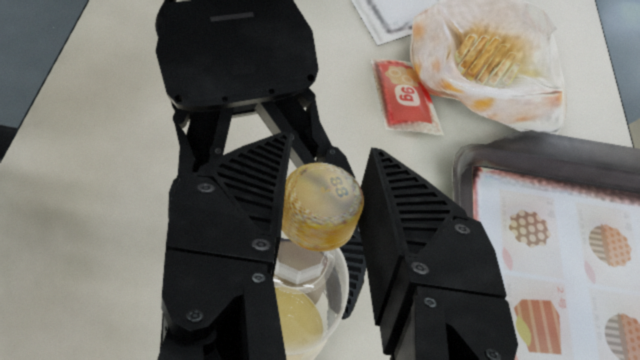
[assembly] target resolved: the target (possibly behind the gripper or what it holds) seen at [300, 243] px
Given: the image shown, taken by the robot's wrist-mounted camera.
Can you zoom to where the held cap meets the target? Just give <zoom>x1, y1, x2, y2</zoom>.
<zoom>230, 130, 400, 300</zoom>
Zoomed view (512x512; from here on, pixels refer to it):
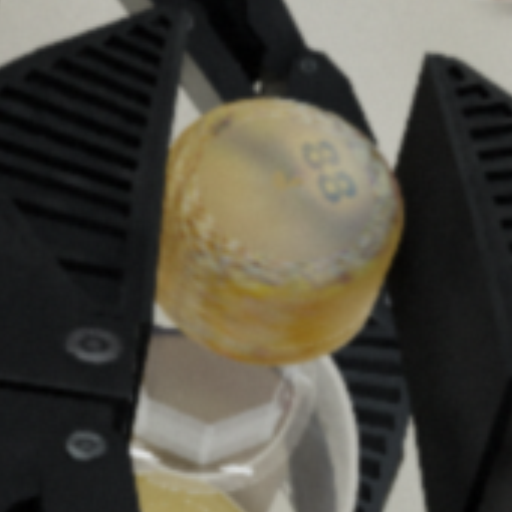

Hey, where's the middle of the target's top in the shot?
[212, 340]

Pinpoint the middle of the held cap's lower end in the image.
[260, 264]

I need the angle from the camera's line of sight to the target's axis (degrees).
21

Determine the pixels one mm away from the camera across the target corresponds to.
7.3

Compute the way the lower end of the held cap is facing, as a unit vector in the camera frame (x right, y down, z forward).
[-0.19, 0.63, 0.75]

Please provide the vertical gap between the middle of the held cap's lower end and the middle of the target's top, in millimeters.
6

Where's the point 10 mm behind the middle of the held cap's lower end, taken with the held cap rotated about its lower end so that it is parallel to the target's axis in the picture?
[268, 231]

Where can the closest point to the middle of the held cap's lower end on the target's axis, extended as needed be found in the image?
[215, 325]

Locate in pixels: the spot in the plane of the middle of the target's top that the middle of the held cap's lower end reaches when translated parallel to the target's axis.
[256, 282]

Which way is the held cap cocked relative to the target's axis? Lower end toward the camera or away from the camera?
toward

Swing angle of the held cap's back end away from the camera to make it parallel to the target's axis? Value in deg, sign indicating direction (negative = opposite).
-12

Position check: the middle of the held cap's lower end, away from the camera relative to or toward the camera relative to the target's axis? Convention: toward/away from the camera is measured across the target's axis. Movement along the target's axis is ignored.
away

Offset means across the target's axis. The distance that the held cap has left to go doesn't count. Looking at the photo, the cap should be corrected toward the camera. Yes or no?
Yes

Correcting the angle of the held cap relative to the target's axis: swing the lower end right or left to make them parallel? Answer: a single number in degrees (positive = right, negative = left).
3
